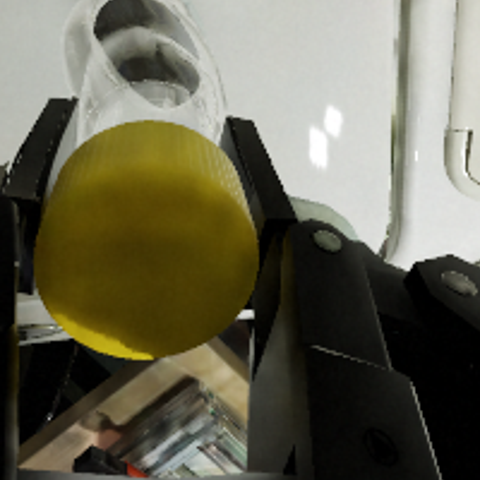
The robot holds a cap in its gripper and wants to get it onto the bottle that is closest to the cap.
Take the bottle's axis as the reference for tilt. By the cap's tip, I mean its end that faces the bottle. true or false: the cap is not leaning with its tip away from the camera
true
